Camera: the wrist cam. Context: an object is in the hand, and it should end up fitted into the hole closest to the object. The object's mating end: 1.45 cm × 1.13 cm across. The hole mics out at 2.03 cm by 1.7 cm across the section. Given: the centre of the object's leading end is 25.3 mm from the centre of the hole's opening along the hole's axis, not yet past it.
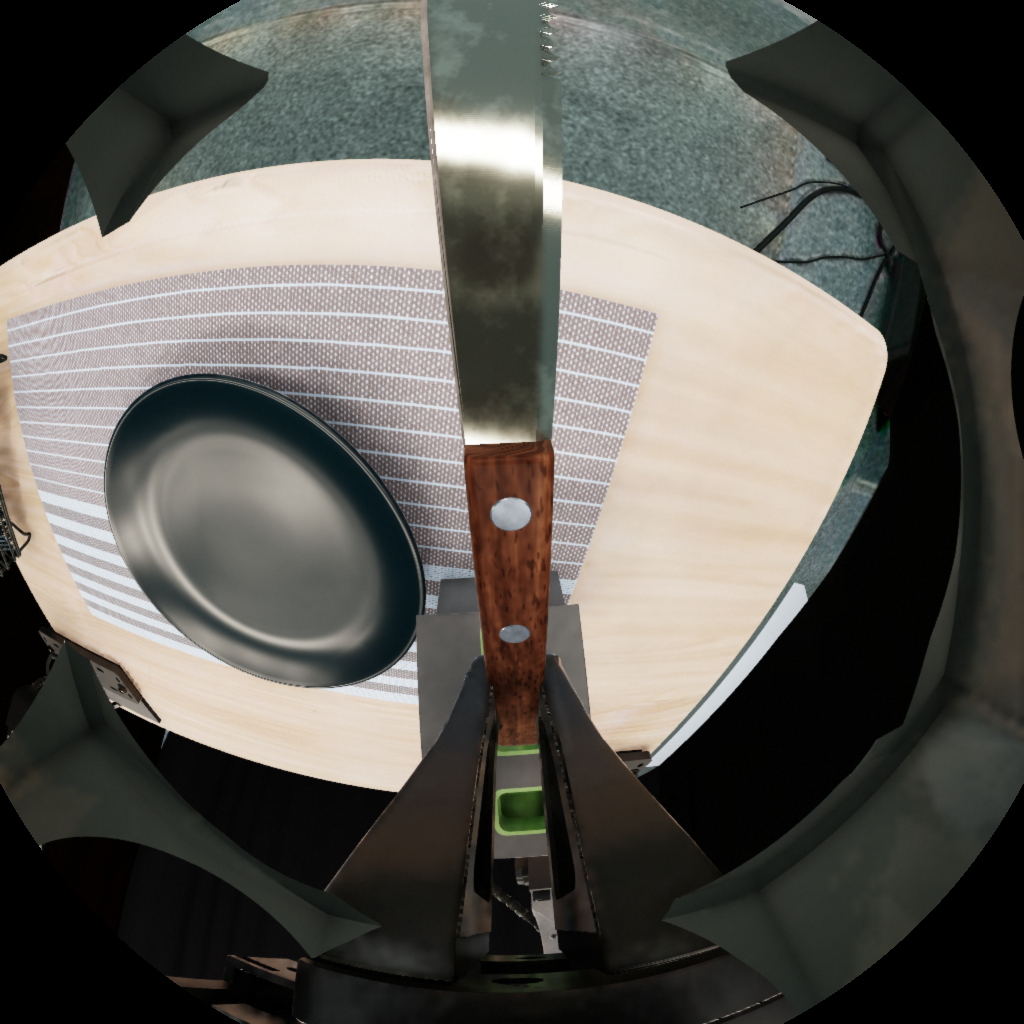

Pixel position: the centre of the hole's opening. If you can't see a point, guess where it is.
[518, 729]
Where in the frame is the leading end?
[517, 732]
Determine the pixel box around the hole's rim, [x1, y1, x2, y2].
[490, 705, 547, 752]
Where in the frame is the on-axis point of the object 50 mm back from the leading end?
[514, 649]
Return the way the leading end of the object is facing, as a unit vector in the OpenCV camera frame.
[0.02, 0.80, 0.60]
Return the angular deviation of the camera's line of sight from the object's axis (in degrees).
21 deg
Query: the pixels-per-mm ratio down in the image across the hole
2.5
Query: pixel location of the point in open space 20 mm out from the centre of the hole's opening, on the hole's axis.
[518, 735]
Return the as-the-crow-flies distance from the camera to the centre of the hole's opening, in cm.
15.8 cm
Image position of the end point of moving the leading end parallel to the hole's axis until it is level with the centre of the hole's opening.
[517, 725]
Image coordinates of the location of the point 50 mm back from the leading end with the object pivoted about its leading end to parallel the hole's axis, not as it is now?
[515, 760]
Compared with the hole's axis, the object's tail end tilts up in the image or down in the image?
up
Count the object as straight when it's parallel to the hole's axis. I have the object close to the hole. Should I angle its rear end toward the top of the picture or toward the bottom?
Bottom
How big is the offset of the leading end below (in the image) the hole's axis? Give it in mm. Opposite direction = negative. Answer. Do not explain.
-1.8
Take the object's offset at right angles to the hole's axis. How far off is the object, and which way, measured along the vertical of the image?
1.8 mm toward the top
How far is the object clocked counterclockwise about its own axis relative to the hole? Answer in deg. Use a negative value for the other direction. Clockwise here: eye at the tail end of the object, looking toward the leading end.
-1
